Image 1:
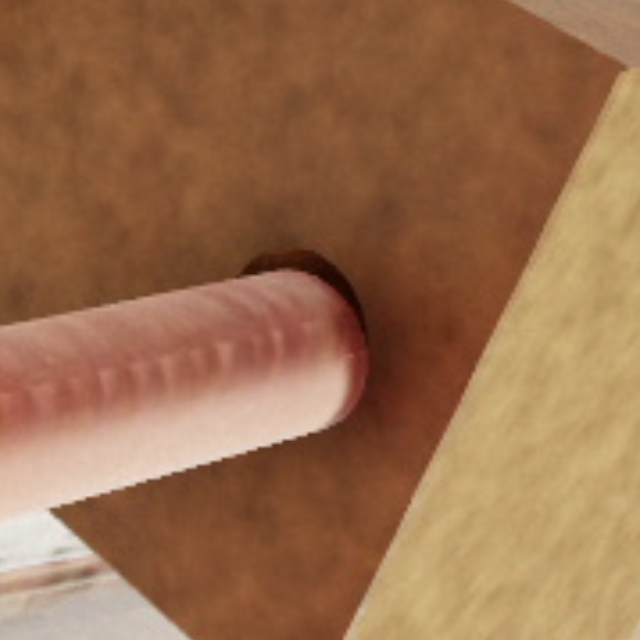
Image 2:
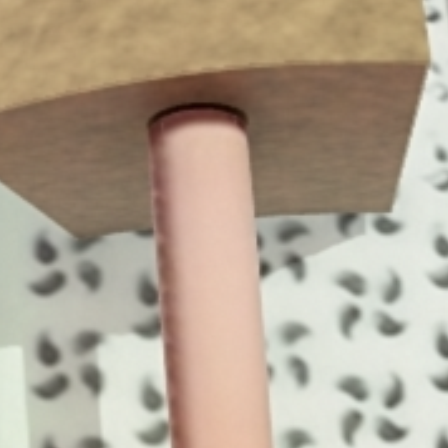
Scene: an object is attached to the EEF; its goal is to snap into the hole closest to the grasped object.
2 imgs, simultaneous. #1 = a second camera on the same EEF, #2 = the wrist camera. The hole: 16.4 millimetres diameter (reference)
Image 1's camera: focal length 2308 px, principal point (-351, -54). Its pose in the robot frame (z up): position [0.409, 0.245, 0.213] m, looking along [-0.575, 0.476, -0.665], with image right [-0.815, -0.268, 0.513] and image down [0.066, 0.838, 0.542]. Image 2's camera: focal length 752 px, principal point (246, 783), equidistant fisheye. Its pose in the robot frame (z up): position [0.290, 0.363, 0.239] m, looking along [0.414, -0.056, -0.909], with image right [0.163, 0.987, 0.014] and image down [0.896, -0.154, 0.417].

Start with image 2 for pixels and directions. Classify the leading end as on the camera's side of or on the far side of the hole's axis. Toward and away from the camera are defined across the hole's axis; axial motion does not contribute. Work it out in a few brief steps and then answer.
Image 2: leading end at (196, 131), hole at (197, 123)
Image 1: leading end at (295, 350), hole at (294, 331)
Let g be the gap along the axis, d the offset away from image 2's camera, and s the offset to the right in image 2
s ≈ -0.2 mm
In image 2 it looks 1.5 mm out along the axis: 0.9 g + 0.44 d = 1.5
In image 1 it looks 1.8 mm across the axis (down is positive): -0.74 d + 0.67 s = 1.8
Solving: g = 2.9 mm, d = -2.6 mm
=> Camera's side
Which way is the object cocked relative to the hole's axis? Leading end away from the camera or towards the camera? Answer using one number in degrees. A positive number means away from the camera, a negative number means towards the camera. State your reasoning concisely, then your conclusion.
If it were straight, the object would be seen about 65° from end-on
It's seen about 61° from end-on
Its back end leans 65 - 61 = 4° towards the camera, so its leading end points away from the camera
=> 4
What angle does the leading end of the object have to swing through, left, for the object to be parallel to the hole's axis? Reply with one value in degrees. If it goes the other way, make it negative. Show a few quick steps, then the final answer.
Leading end at (196, 131)
50 mm back along its center line: (219, 416)
If it were straight, that would be at (214, 418)
The difference has a component of 5.4 px right
At about 6.59 px/mm, that's 5.4 / 6.59 = 0.8 mm
Its back end leans asin(0.8 / 50) = 1° that way, so its leading end points left
=> -1
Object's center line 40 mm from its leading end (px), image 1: (25, 416)
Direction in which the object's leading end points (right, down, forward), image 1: [0.75, -0.02, 0.66]
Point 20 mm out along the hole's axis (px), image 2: (203, 227)
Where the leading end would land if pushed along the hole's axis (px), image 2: (195, 117)
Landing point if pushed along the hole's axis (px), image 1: (313, 347)
